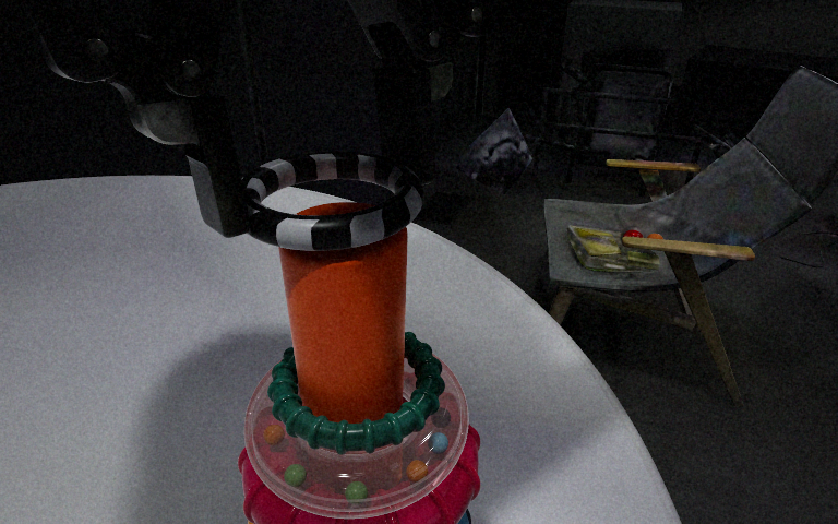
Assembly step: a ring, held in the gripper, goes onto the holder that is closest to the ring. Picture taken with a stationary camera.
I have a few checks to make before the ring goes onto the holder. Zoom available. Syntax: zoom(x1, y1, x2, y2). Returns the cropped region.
zoom(220, 40, 540, 360)
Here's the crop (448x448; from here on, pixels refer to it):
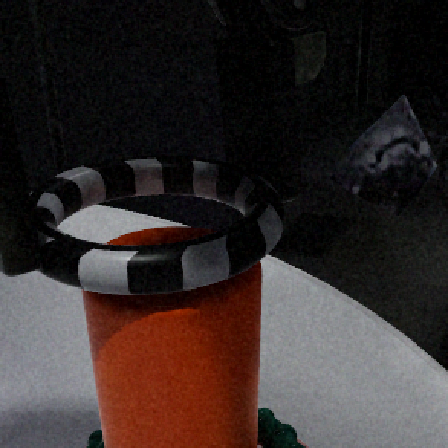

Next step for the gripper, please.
Move the ring 4.1 mm to the right and 8.2 mm nearer to the camera. Then push it straight on.
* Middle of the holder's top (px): (171, 258)
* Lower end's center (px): (151, 237)
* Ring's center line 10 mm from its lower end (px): (148, 197)
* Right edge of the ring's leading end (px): (274, 230)
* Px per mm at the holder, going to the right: 4.5
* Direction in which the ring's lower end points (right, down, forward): [-0.01, 0.86, 0.52]
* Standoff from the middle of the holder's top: 1.5 mm
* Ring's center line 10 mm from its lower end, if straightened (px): (148, 197)
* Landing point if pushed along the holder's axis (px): (152, 243)
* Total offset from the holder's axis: 9.2 mm
